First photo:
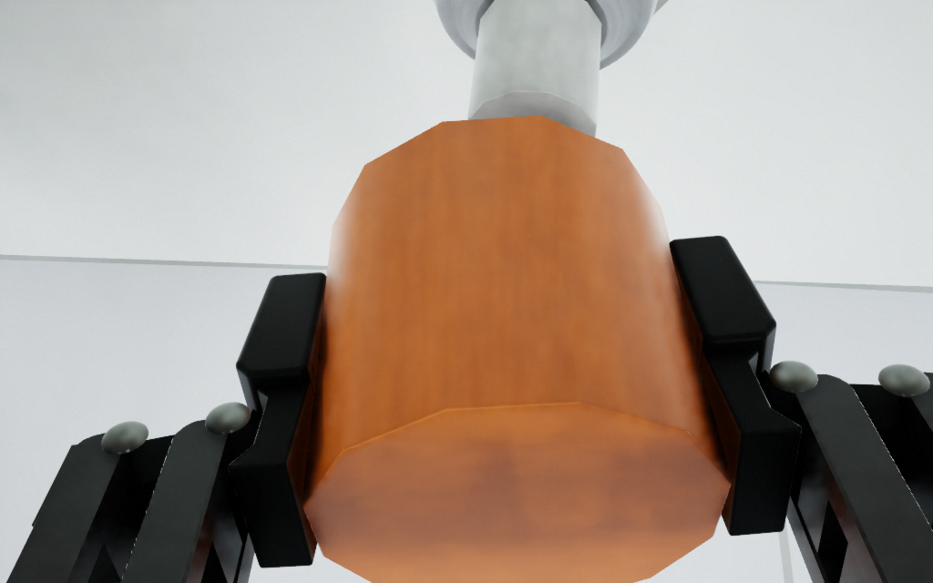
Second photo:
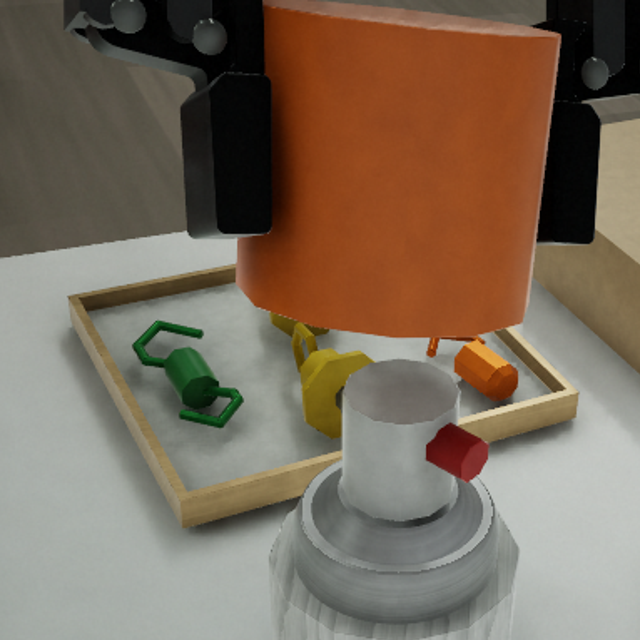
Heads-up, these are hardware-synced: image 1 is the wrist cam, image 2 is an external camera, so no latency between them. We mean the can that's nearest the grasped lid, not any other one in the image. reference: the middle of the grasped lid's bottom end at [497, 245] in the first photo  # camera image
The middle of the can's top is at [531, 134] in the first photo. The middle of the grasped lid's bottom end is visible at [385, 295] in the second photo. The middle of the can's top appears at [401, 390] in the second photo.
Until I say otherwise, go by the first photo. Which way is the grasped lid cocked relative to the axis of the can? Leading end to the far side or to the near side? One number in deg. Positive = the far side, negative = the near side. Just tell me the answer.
14
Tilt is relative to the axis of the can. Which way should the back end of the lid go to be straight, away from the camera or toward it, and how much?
Away from the camera, 14 degrees.
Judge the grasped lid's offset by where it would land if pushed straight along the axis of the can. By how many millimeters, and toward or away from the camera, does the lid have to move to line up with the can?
0.8 mm toward the camera.
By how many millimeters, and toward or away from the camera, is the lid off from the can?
0.8 mm away from the camera.
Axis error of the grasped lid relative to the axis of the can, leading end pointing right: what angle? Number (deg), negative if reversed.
-7
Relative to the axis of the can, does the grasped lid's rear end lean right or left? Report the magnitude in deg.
7° right
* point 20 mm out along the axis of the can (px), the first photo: [520, 257]
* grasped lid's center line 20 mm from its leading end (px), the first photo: [505, 366]
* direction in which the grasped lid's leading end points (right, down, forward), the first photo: [-0.03, -0.75, 0.67]
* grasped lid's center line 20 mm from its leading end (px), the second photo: [396, 160]
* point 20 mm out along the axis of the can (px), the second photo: [405, 279]
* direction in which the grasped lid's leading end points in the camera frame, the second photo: [-0.11, 0.94, 0.32]
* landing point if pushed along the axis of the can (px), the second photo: [382, 395]
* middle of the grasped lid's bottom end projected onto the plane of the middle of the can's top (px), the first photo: [508, 136]
